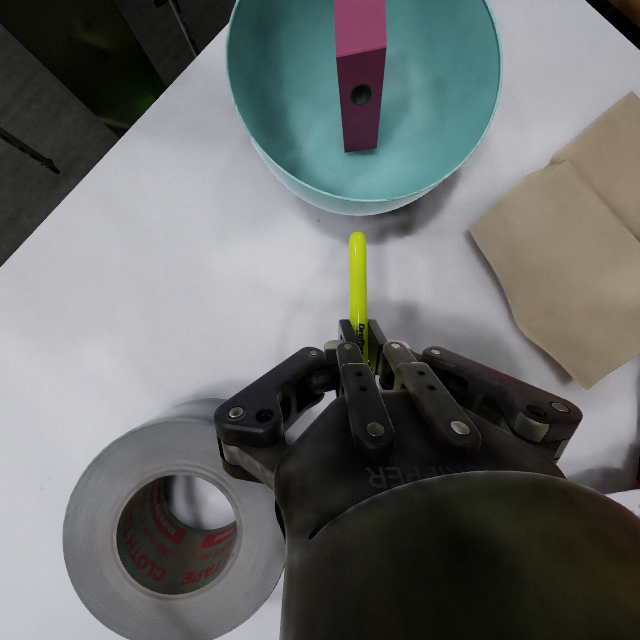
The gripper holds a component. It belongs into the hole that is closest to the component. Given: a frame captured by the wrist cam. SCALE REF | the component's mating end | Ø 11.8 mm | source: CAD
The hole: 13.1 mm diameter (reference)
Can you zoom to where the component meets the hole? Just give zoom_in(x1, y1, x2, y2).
zoom_in(210, 0, 550, 340)
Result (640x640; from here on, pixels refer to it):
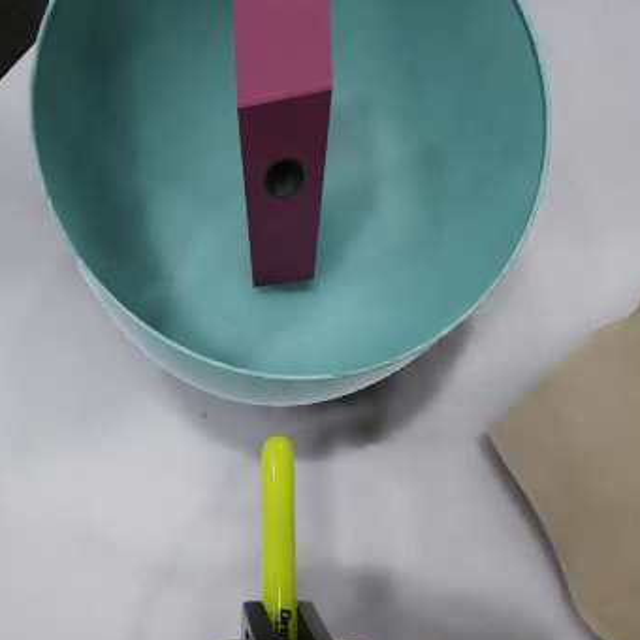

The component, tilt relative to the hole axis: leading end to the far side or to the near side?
Far side

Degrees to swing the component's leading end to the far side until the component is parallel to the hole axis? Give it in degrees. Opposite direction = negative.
-2

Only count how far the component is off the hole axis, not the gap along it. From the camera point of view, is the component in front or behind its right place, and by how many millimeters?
Behind, 8 mm

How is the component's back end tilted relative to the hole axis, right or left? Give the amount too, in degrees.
Left, 1°

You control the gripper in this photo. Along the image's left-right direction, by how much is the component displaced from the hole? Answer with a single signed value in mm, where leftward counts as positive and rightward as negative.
+6 mm

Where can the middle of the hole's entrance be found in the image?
x=284, y=178

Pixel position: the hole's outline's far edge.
x=284, y=195

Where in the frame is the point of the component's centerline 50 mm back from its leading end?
x=279, y=577

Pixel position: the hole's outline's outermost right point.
x=303, y=174

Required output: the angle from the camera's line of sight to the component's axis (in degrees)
68°

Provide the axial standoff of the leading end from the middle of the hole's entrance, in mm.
87 mm

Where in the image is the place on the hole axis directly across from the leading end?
x=293, y=430

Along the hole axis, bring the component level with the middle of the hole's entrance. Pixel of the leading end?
x=269, y=201
